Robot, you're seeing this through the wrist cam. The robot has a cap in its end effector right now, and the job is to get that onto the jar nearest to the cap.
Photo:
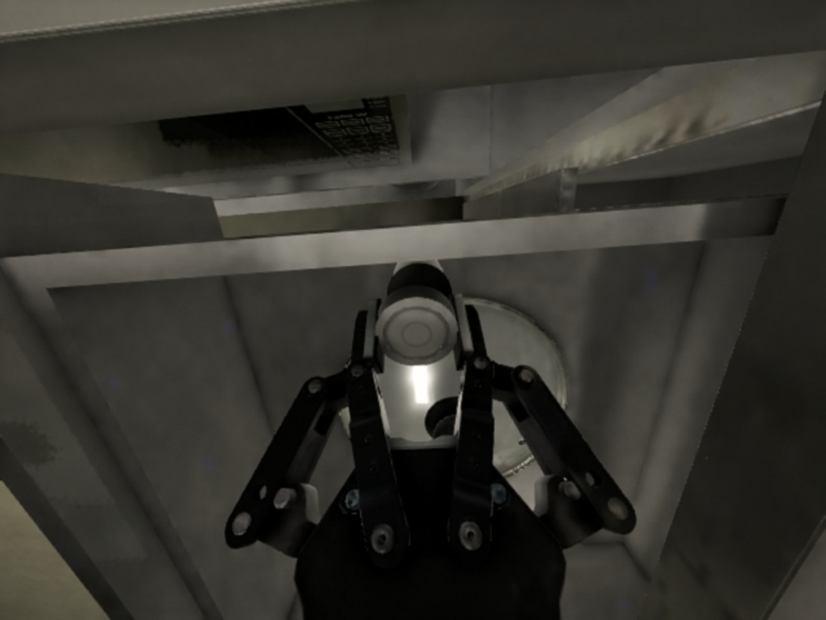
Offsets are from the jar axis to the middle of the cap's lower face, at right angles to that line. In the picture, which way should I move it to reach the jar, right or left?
right
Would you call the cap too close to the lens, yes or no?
No
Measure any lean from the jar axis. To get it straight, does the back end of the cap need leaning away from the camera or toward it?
Toward the camera
